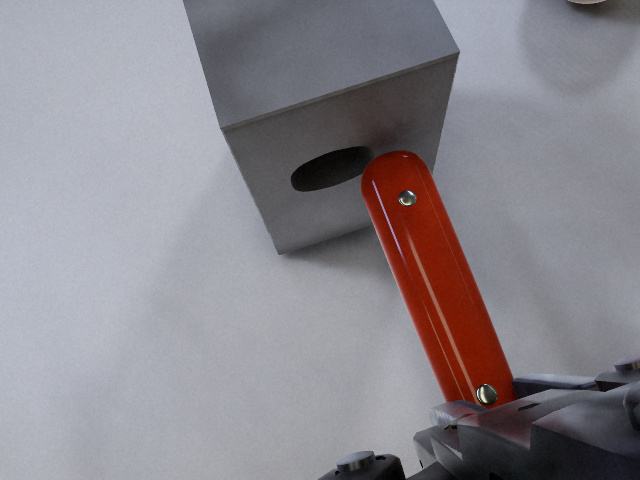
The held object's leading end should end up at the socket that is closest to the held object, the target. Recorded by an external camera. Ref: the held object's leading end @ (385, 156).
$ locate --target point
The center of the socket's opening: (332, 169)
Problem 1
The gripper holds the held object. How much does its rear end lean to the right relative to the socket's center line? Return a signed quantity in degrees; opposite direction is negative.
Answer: -0.8
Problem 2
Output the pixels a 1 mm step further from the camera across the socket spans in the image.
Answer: 1.7
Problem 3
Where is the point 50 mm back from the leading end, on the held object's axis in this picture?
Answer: (453, 328)
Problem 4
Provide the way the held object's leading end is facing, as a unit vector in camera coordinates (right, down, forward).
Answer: [-0.29, -0.88, 0.37]
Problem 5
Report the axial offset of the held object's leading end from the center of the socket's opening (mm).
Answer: 3 mm
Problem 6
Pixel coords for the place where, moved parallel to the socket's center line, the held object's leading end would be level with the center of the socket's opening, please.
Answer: (380, 146)
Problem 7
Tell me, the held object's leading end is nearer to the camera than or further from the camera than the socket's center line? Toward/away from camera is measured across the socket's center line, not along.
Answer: Nearer
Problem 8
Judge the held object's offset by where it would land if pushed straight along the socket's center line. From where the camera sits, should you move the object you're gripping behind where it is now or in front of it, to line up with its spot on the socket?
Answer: Behind
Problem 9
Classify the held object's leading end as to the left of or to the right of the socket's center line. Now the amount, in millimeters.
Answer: Right, 15 mm
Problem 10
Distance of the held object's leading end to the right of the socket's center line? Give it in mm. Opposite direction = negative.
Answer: 15
